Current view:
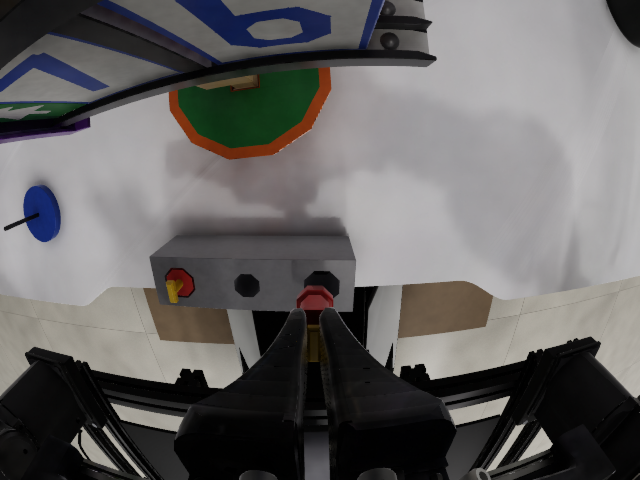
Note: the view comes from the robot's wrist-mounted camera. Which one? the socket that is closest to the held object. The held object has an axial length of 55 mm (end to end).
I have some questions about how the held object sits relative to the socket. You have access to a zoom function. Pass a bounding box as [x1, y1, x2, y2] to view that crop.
[260, 200, 450, 390]
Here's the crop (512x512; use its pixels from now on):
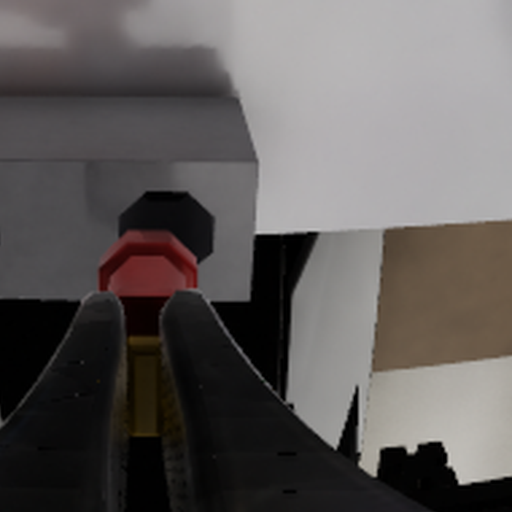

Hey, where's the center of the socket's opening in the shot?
(166, 234)

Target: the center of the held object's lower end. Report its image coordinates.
(148, 274)

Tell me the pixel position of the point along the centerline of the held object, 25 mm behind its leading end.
(147, 319)

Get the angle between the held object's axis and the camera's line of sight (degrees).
18

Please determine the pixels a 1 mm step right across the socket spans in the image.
4.5

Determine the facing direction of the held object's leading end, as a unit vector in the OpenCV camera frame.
[-0.01, -0.11, 0.99]

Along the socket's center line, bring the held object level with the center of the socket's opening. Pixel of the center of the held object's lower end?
(148, 227)

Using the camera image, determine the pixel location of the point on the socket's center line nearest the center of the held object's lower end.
(167, 282)

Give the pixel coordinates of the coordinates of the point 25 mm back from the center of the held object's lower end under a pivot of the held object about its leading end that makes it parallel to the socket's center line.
(147, 347)

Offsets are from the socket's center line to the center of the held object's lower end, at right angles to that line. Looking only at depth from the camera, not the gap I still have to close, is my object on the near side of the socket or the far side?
It's on the near side.

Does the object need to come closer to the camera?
No.

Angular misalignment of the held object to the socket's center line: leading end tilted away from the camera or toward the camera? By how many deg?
13 degrees away
